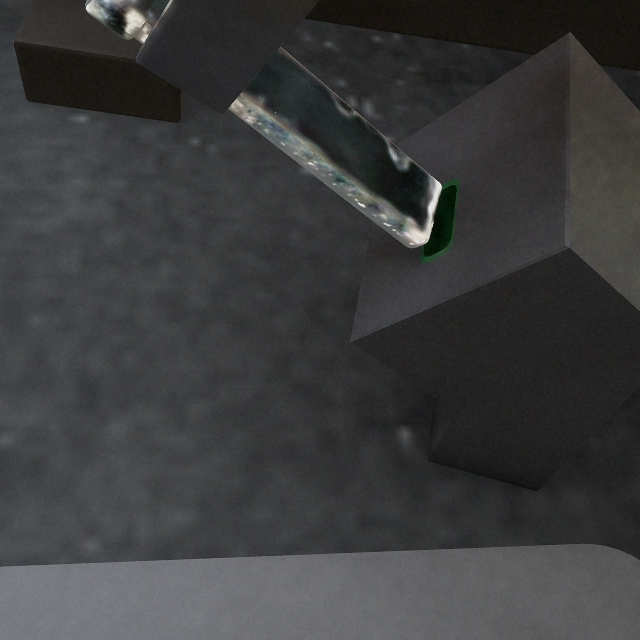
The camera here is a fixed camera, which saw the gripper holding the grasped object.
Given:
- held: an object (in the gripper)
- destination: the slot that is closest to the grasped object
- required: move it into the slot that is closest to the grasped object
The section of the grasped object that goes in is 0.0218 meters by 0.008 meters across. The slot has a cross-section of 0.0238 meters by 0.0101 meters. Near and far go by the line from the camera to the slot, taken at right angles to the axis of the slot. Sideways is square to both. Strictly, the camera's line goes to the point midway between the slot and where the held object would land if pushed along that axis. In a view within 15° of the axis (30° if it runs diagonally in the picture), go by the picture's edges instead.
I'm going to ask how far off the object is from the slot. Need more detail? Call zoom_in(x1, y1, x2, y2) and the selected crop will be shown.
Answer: zoom_in(190, 50, 530, 390)
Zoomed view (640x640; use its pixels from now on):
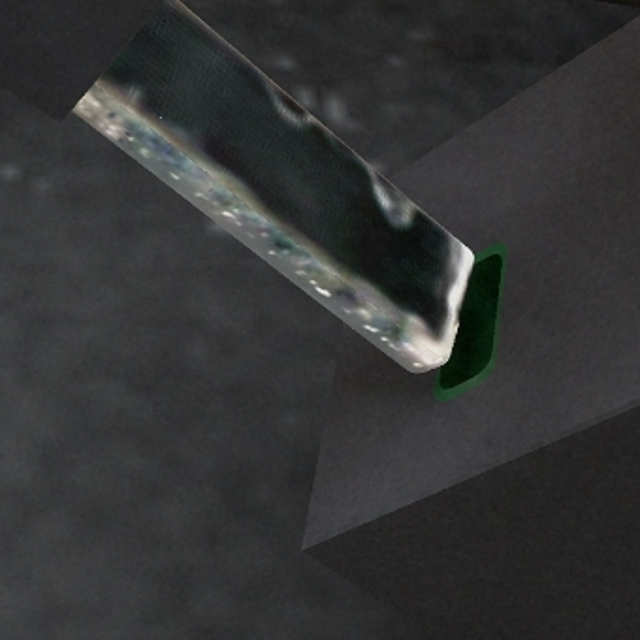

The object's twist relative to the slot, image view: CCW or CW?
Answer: CW

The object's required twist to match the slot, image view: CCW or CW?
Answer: CCW

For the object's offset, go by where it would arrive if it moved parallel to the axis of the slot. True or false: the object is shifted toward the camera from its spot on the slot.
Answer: False

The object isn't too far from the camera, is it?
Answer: Yes, it is.

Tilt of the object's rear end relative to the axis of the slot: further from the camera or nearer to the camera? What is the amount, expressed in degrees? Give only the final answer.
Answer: Further, 1°

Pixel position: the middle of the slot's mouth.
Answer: [471, 320]

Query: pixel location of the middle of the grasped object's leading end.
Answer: [450, 317]

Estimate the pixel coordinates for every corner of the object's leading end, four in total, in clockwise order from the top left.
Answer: [447, 271], [483, 254], [454, 367], [417, 381]

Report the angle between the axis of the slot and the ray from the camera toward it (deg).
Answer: 58°

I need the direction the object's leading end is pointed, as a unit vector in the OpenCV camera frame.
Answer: [0.74, 0.48, 0.46]

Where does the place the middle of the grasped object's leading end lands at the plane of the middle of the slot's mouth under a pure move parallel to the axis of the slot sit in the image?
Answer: [460, 325]

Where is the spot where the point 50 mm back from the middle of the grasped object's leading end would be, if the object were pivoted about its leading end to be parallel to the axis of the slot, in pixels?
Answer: [197, 112]

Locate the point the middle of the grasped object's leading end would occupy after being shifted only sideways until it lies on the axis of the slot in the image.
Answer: [461, 312]
